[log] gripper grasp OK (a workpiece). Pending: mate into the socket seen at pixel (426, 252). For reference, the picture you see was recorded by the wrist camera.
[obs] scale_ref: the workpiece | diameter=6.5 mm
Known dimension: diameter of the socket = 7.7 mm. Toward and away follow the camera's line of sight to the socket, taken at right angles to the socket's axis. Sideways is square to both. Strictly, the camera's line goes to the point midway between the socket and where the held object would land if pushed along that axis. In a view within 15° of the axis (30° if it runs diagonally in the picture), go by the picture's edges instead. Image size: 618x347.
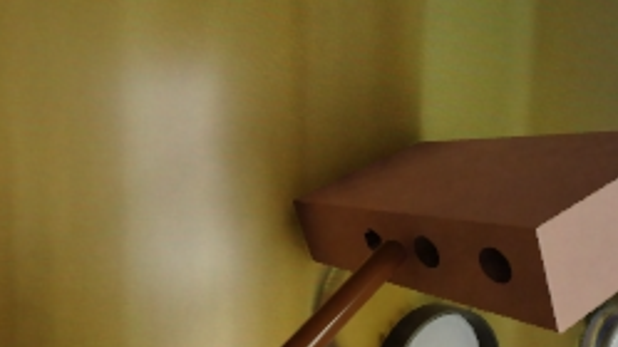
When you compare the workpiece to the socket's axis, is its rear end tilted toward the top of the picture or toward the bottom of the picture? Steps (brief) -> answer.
Leading end at (397, 248)
30 mm back along its center line: (311, 338)
If it were straight, that would be at (289, 307)
The difference has a component of 37.4 px toward the bottom of the picture
At about 4.86 px/mm, that's 37.4 / 4.86 = 7.7 mm
Its rear end leans asin(7.7 / 30) = 15° that way, so its leading end points toward the top of the picture
Final answer: Down
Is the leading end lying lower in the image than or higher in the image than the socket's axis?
Higher
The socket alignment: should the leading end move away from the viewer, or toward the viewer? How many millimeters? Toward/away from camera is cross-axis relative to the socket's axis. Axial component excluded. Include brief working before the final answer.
Leading end at (397, 248), socket at (426, 252)
Gap along the axis ≈ 1.5 mm
Pushed straight in, it lands at (402, 245)
Its miss has a component of 17.2 px away from the viewer
Scale that way ≈ 2.49 px/mm
Offset = 17.2 / 2.49 = 6.9 mm
Final answer: 6.9 mm toward
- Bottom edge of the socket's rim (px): (435, 267)
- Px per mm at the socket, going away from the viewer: 2.6
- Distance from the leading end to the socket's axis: 7.9 mm
